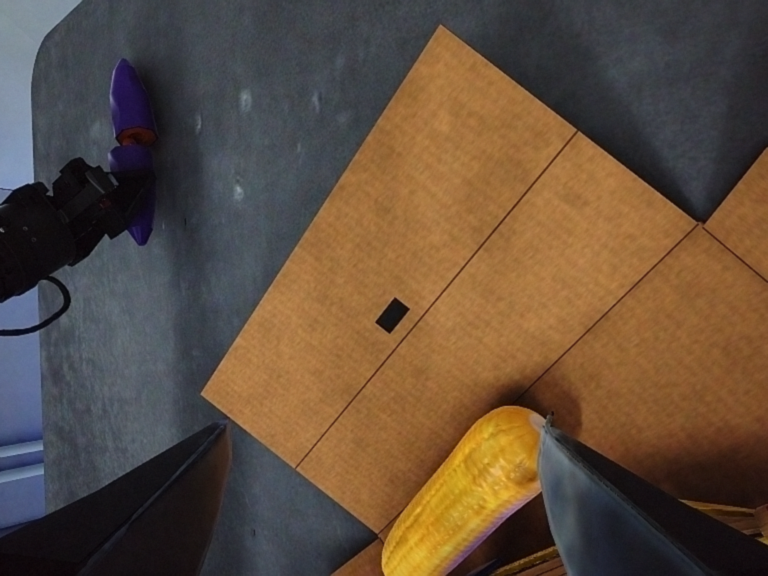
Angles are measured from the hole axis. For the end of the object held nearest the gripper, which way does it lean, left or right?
left
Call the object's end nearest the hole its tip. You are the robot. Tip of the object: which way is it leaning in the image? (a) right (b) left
a
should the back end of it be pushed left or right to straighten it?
right
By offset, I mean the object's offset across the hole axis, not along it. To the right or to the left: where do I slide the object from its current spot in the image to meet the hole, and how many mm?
To the right, 6.8 mm
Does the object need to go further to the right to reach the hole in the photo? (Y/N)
Y
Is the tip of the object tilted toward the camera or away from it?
toward
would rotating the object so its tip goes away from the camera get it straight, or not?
yes
